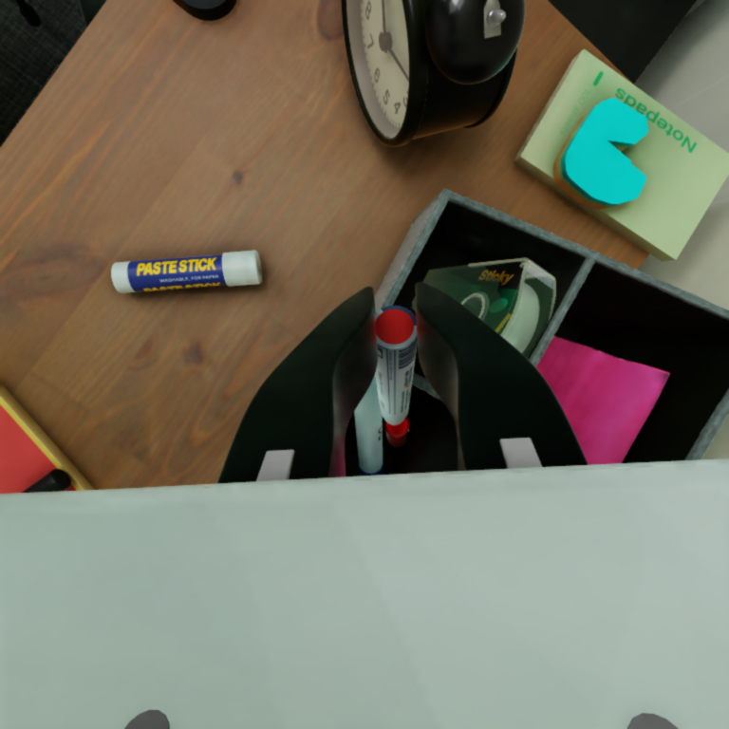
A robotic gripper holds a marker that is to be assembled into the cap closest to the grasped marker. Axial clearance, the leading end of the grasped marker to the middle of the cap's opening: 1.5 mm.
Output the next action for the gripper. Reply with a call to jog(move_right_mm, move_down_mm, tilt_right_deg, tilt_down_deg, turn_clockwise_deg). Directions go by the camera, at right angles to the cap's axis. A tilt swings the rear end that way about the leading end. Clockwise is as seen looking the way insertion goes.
jog(1.5, 0.4, 0, 0, 0)
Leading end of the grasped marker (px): [394, 423]
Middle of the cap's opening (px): [396, 424]
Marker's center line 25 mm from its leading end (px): [394, 411]
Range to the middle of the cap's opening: 27.1 cm
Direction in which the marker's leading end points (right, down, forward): [0.06, 0.38, 0.92]
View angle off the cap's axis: 15 degrees
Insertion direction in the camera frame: [0.07, 0.38, 0.92]
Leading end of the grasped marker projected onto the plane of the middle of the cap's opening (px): [394, 423]
